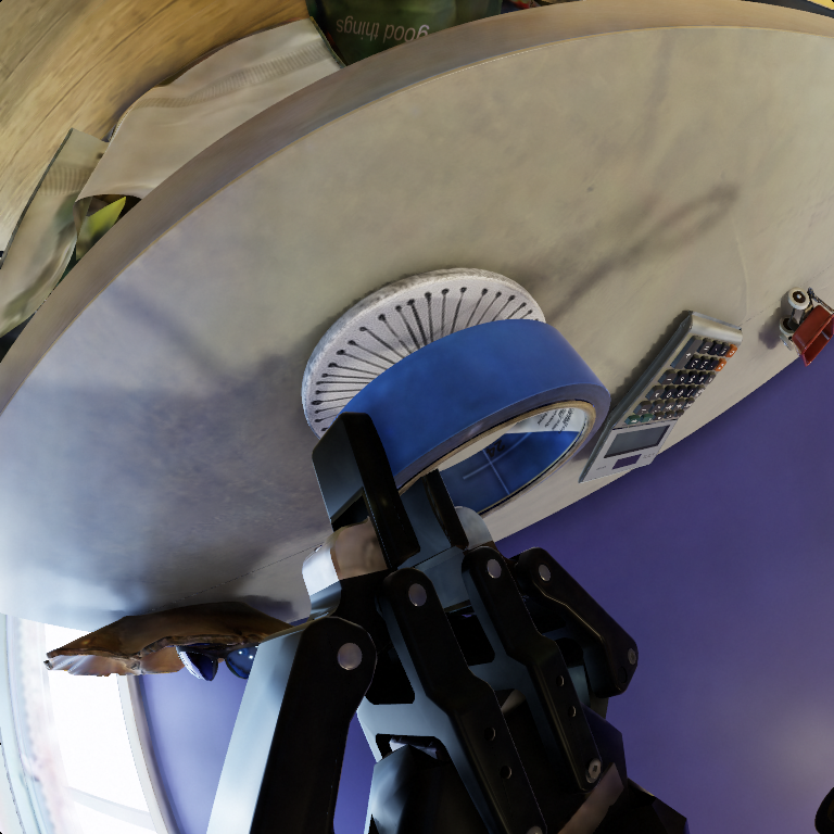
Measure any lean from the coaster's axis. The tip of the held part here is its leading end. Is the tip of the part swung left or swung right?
It's swung left.

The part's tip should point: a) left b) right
b

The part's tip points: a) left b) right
a

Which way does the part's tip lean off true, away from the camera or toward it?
Toward

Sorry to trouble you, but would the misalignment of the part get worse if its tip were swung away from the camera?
No

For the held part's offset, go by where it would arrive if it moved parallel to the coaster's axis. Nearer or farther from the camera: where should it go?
farther
